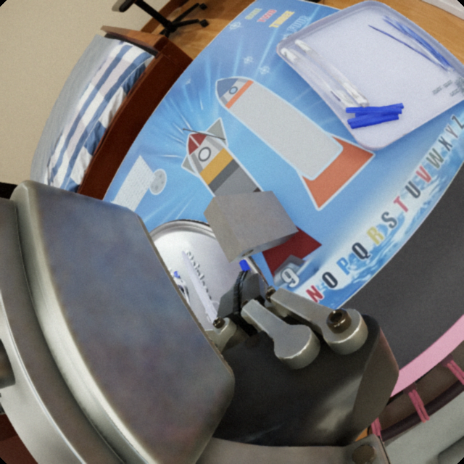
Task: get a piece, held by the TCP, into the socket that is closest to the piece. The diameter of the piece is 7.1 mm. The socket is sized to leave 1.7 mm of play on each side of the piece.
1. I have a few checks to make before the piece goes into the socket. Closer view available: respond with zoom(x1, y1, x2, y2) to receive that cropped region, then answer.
zoom(180, 220, 280, 320)
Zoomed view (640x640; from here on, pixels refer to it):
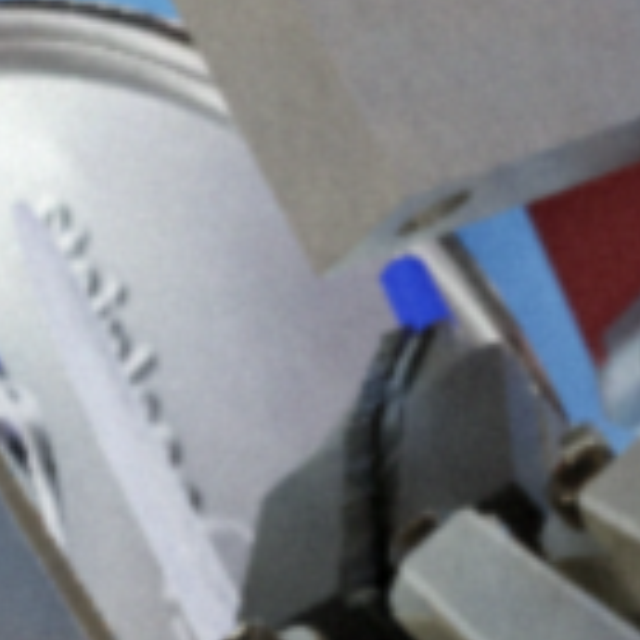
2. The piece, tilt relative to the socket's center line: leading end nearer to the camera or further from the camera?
Further
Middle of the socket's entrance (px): [434, 214]
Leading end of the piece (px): [397, 264]
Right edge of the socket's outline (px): [472, 192]
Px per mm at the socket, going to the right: 8.3
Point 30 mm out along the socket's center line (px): [555, 430]
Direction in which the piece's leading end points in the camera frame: [-0.38, -0.75, 0.53]
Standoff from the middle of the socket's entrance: 3.7 mm
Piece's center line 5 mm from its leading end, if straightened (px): [417, 300]
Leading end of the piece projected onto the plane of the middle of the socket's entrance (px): [383, 237]
